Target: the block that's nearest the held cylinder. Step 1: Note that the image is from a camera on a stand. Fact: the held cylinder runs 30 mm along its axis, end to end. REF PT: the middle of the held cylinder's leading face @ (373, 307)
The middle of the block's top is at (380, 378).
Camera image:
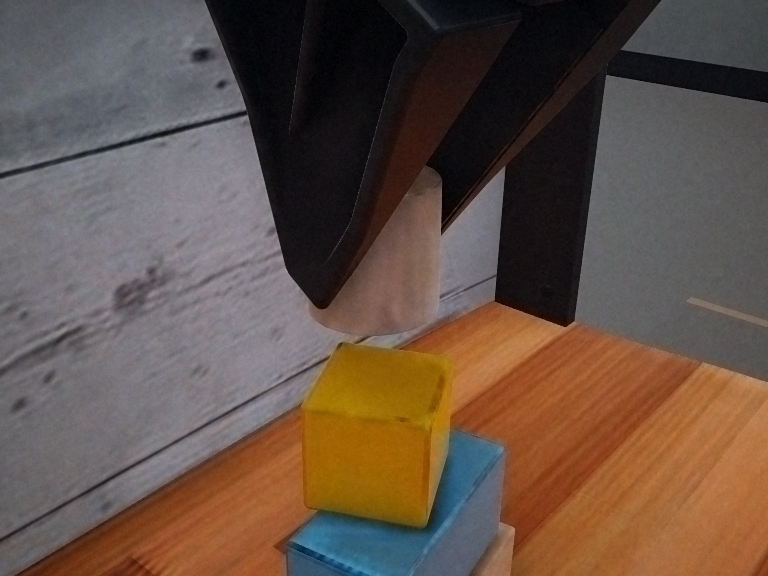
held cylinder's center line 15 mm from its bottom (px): (372, 244)
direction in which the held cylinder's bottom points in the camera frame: [0.01, 0.91, 0.42]
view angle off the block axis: 57.8°
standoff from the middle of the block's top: 17.7 mm
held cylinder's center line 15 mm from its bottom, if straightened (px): (374, 245)
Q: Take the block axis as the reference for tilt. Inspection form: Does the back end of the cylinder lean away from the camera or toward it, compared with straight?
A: The back end leans 1.6° away from the camera.
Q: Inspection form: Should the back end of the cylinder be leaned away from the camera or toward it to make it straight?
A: The back end should be leaned 1.6° toward the camera.
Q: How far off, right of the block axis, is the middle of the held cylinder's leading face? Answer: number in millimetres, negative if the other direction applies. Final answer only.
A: -1.9
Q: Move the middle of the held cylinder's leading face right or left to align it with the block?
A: right
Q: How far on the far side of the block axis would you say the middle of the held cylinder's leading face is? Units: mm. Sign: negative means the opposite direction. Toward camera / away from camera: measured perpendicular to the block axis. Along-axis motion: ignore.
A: +1.4
